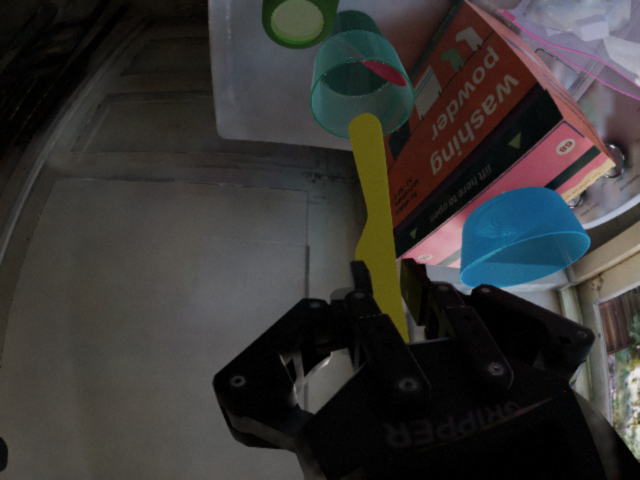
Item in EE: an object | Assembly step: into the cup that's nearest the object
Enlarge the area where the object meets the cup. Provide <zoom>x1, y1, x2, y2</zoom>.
<zoom>270, 20, 440, 190</zoom>
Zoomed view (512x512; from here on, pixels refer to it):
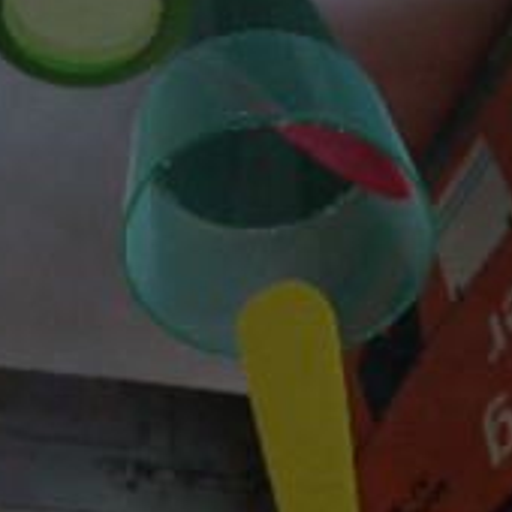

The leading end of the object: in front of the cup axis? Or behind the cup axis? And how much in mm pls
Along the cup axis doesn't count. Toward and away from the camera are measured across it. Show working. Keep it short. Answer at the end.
Leading end at (285, 282), cup at (279, 251)
Gap along the axis ≈ 14.3 mm
Pushed straight in, it lands at (279, 250)
Its miss has a component of 0.2 px toward the viewer
Scale that way ≈ 2.83 px/mm
Offset = 0.2 / 2.83 = 0.1 mm
So: 0.1 mm in front

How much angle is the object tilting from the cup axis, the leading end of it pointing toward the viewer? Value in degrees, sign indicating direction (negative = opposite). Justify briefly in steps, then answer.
If it were straight, the object would be seen about 40° from end-on
It's seen about 43° from end-on
Its rear end leans 43 - 40 = 3° away from the viewer, so its leading end points toward the viewer
So: +3

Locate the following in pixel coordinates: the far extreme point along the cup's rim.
(296, 356)

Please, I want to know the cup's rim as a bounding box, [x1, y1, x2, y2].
[126, 120, 428, 358]

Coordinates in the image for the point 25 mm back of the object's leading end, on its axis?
(295, 350)

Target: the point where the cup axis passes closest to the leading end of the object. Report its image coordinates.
(284, 283)
